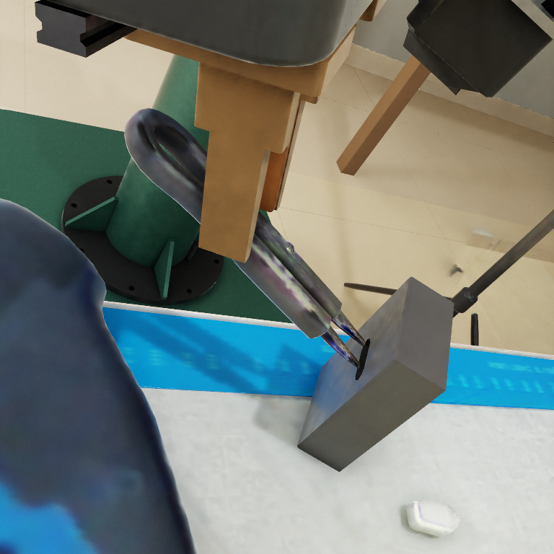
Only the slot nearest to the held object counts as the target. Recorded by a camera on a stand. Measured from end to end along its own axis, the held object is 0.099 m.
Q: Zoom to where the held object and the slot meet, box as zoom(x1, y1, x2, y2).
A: zoom(160, 160, 420, 420)
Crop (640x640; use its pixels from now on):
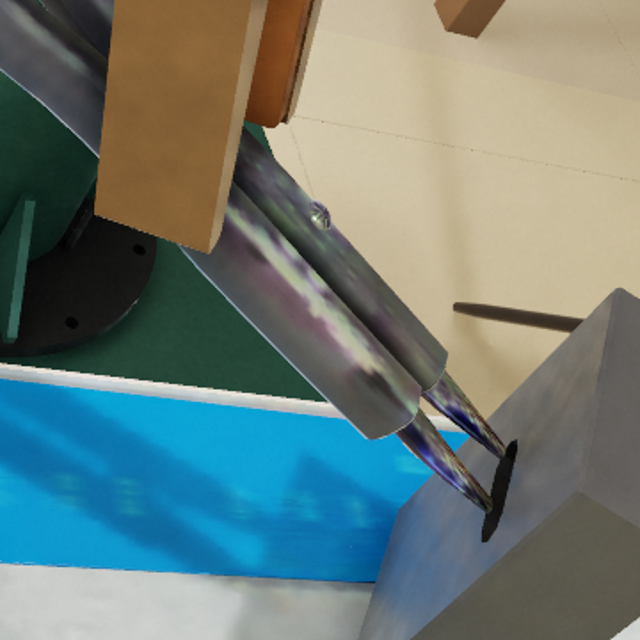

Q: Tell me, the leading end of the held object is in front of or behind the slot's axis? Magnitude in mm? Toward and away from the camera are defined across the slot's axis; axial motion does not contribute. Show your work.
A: Leading end at (497,480), slot at (499,490)
Gap along the axis ≈ 0.8 mm
Pushed straight in, it lands at (502,483)
Its miss has a component of 0.7 px away from the viewer
Scale that way ≈ 2.27 px/mm
Offset = 0.7 / 2.27 = 0.3 mm
Answer: behind, 0.3 mm

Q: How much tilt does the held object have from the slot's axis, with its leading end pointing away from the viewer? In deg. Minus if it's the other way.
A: 13

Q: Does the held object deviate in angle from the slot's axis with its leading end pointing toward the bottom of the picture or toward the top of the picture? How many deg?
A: down, 14°

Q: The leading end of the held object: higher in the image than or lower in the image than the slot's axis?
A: higher

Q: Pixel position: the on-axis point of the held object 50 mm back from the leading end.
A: (238,206)

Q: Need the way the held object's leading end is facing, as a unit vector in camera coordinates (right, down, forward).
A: [0.65, 0.69, 0.31]

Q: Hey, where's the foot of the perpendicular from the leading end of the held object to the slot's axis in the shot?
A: (494,487)
